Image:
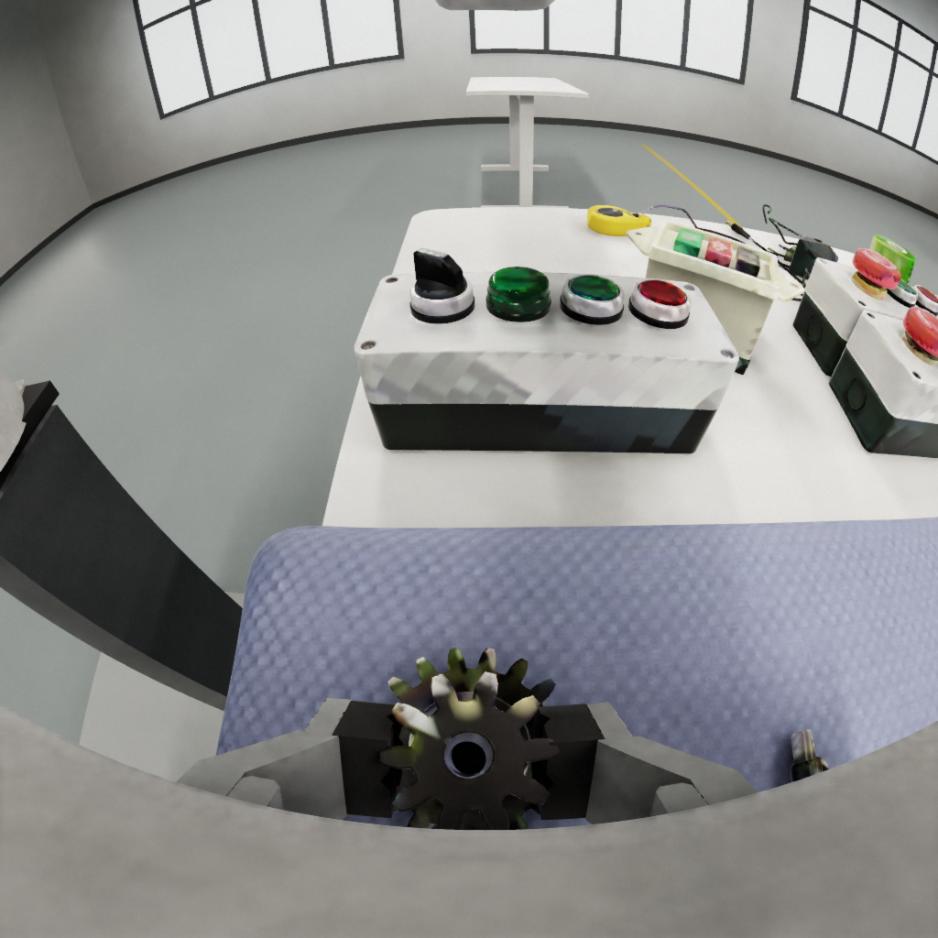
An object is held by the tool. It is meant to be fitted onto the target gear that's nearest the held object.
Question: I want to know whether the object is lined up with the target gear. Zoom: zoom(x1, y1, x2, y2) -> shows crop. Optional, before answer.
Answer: zoom(350, 610, 610, 870)
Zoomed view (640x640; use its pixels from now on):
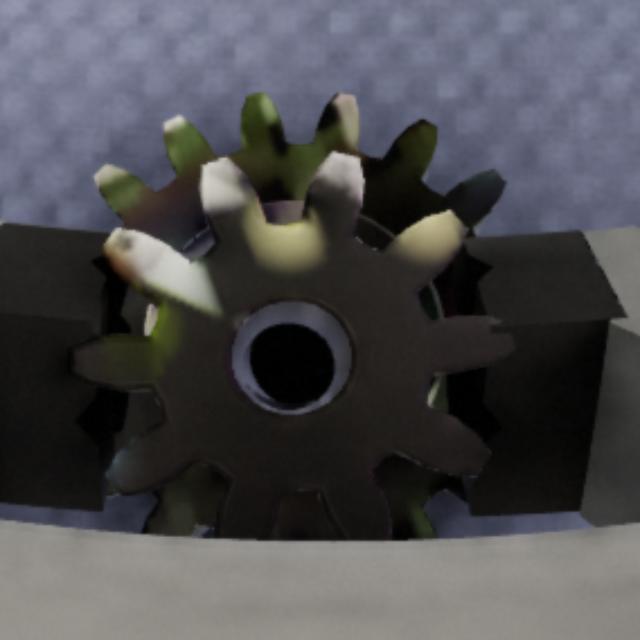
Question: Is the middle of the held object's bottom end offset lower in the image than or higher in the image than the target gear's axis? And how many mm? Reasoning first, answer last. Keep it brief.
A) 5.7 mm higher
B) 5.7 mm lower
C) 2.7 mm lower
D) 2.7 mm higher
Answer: Leading end at [288, 366], target gear at [293, 339]
Gap along the axis ≈ 3.2 mm
Pushed straight on, it lands at [290, 368]
Its miss has a component of 28.6 px toward the bottom of the picture
Scale that way ≈ 10.56 px/mm
Offset = 28.6 / 10.56 = 2.7 mm
Final answer: C
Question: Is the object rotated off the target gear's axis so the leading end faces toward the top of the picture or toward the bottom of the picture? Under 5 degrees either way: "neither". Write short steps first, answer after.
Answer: Leading end at [288, 366]
20 mm back along its center line: [290, 359]
If it were straight, that would be at [274, 352]
The difference has a component of 7.4 px toward the bottom of the picture
At about 13.43 px/mm, that's 7.4 / 13.43 = 0.6 mm
Its rear end leans asin(0.6 / 20) = 2° that way, so its leading end points toward the top of the picture
Final answer: neither
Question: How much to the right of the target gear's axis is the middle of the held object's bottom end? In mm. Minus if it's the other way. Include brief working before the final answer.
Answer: Leading end at [288, 366], target gear at [293, 339]
Gap along the axis ≈ 3.2 mm
Pushed straight on, it lands at [290, 368]
Its miss has a component of 3.1 px left
Scale that way ≈ 11.26 px/mm
Offset = 3.1 / 11.26 = 0.3 mm
Final answer: -0.3
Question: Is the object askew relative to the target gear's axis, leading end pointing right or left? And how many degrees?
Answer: 3 degrees left
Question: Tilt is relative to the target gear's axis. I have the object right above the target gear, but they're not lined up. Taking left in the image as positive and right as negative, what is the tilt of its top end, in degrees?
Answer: -3°
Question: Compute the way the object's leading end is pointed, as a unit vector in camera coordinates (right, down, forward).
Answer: [-0.01, 0.60, 0.80]
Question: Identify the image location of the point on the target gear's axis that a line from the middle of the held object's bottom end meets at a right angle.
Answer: [291, 337]
